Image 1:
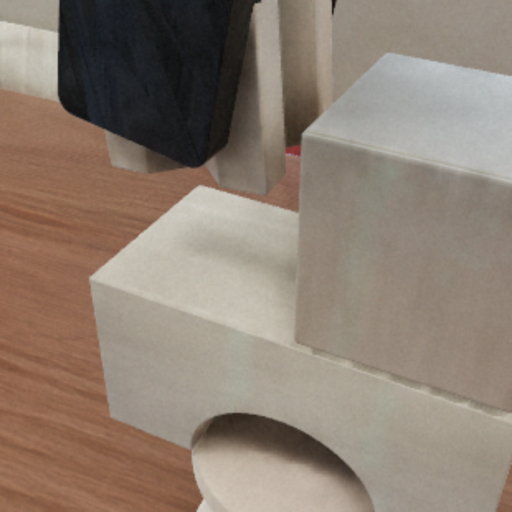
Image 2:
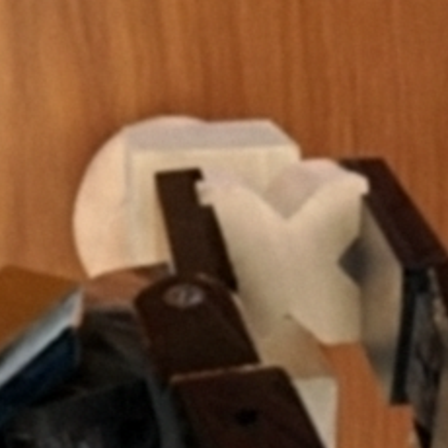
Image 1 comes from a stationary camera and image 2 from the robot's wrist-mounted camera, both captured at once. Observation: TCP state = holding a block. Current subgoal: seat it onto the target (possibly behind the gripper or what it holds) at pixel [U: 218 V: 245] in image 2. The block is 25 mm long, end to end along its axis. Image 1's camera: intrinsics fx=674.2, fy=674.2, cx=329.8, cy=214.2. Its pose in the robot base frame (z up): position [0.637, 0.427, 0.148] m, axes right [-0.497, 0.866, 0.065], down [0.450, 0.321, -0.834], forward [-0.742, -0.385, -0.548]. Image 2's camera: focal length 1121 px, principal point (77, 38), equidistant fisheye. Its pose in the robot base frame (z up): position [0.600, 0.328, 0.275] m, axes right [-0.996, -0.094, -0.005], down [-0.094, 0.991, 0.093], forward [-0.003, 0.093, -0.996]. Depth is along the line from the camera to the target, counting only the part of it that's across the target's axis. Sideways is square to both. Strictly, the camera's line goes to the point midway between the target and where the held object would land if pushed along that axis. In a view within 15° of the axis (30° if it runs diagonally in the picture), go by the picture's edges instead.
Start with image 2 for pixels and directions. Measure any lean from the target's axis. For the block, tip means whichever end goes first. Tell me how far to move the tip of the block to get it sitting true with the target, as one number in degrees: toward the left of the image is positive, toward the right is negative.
-3°
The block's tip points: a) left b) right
a
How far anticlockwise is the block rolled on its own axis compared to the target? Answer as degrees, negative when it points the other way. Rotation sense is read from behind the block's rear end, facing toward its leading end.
0
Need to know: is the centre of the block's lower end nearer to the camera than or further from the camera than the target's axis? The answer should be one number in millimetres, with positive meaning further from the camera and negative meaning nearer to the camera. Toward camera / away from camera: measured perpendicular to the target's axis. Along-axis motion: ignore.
-3
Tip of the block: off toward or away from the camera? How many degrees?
Away, 4°
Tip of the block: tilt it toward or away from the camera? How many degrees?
Toward, 4°
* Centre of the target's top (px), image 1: (245, 254)
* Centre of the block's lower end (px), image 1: (229, 145)
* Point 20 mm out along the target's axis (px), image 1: (245, 134)
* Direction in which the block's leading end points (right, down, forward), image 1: [0.01, 0.86, 0.51]
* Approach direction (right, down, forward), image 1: [-0.07, 0.83, 0.55]
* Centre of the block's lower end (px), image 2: (258, 236)
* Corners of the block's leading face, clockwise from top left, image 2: (181, 167), (328, 158), (331, 302), (187, 313)
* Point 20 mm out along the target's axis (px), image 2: (232, 279)
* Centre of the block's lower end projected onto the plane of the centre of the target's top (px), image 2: (245, 214)
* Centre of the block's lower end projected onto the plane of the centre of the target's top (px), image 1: (230, 228)
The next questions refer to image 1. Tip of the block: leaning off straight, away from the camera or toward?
Toward
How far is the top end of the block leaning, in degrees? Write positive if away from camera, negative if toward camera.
+3°
